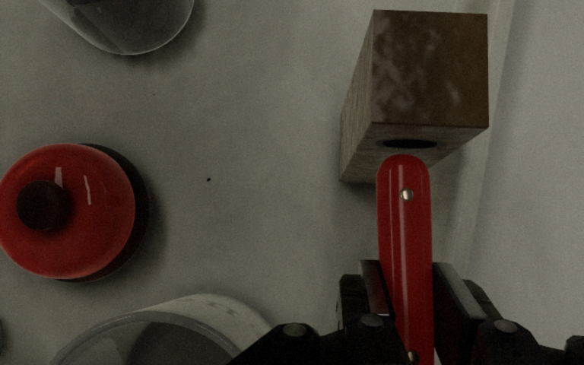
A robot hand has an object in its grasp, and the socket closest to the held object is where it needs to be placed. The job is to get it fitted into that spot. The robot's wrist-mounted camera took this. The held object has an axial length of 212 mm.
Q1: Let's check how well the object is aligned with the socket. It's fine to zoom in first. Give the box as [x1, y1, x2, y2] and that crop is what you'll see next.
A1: [260, 110, 480, 330]
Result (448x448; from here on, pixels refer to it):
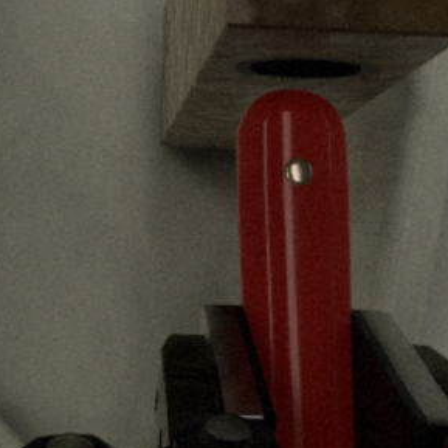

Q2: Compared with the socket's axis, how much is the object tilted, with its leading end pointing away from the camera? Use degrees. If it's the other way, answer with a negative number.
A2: 9.2

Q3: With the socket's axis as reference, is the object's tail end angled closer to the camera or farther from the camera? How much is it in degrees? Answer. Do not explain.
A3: 9.2° closer

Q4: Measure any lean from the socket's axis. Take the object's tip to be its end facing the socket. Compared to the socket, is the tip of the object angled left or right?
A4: Left.

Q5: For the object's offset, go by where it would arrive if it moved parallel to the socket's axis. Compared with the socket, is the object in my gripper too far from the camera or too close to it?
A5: It's too close to the camera.
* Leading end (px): (289, 91)
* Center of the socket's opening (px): (304, 68)
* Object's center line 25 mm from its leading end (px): (294, 238)
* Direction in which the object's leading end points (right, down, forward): [0.04, -0.95, 0.31]
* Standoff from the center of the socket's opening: 4.6 mm
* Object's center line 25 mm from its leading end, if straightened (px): (287, 242)
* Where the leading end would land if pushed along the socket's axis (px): (289, 64)
